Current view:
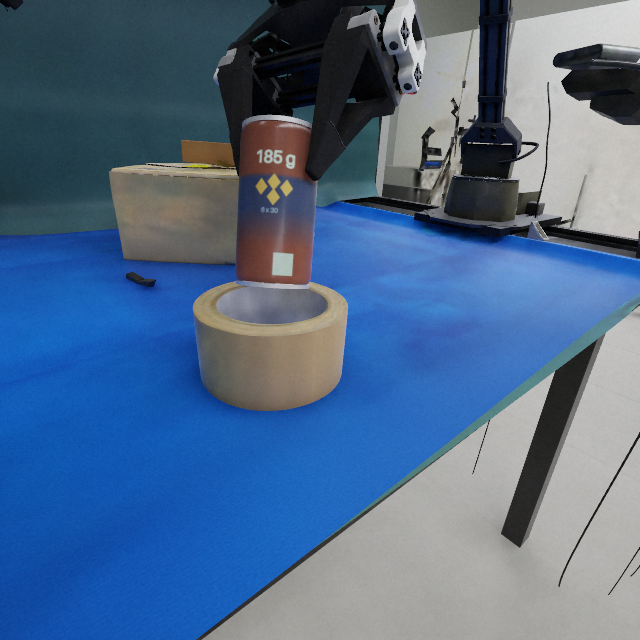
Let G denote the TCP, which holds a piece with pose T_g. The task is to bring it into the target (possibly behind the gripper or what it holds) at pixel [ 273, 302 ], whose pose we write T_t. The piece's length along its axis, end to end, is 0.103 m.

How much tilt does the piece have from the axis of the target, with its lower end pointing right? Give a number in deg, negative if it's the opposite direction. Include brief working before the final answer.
Lower end at (272, 285)
50 mm back along its center line: (276, 211)
If it were straight, that would be at (272, 212)
The difference has a component of 4.6 px right
At about 1.53 px/mm, that's 4.6 / 1.53 = 3.0 mm
Its tail end leans asin(3.0 / 50) = 3° that way, so its lower end points left
Answer: -3
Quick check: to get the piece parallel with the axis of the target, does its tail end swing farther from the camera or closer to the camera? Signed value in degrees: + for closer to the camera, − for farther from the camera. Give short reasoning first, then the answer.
If it were straight, the piece would be seen about 70° from end-on
It's seen about 87° from end-on
Its tail end leans 87 - 70 = 17° farther from the camera, so its lower end points closer to the camera
Answer: +17
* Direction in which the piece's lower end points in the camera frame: [-0.07, 0.99, 0.14]
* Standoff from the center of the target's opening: 11.9 mm
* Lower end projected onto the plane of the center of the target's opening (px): (273, 301)
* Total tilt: 17 deg
